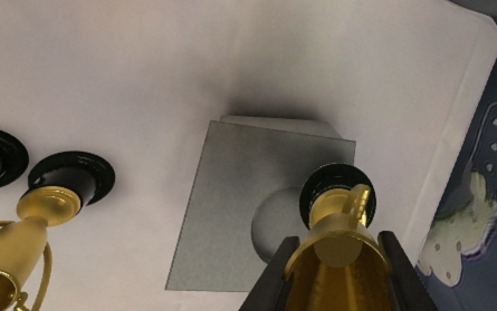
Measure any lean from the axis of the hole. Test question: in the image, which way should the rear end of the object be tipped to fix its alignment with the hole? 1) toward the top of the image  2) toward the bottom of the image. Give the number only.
1
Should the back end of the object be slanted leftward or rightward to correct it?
It should be slanted rightward.
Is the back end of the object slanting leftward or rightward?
It slants leftward.
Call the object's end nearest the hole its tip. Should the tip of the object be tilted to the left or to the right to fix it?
The tip should be tilted to the left.
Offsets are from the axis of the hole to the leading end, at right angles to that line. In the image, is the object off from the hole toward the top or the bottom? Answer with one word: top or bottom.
top
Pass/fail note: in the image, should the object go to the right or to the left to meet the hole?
To the left
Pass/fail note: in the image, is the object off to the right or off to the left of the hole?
Off to the right
